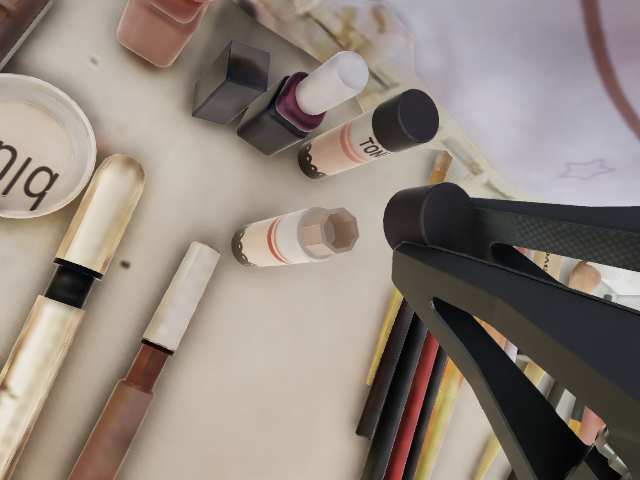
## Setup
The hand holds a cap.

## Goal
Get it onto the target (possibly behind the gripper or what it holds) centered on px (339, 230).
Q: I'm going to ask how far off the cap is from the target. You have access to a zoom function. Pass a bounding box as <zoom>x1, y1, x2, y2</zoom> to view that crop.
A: <zoom>290, 110, 500, 320</zoom>
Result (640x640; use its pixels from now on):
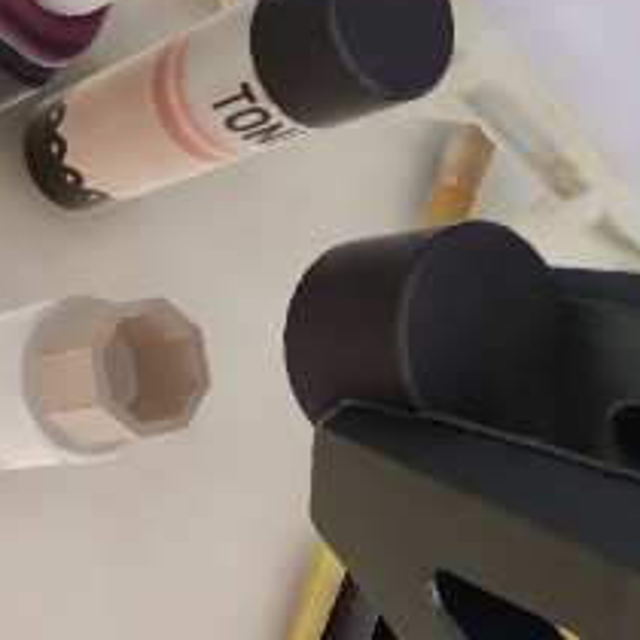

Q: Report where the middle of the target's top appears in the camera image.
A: [152, 367]

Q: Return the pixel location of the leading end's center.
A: [365, 346]

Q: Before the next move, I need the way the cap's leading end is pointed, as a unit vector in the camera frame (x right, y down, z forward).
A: [-0.50, 0.02, 0.87]

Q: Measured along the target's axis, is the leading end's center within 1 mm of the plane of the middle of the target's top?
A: no

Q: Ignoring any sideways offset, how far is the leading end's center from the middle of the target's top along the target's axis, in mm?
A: 27.5 mm

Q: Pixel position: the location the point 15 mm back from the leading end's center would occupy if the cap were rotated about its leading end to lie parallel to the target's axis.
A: [483, 327]

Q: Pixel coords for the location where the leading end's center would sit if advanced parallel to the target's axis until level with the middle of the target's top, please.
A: [195, 374]

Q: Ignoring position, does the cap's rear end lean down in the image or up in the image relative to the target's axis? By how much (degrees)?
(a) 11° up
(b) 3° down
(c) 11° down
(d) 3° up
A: b

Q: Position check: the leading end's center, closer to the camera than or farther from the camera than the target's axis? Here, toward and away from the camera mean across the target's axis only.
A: farther
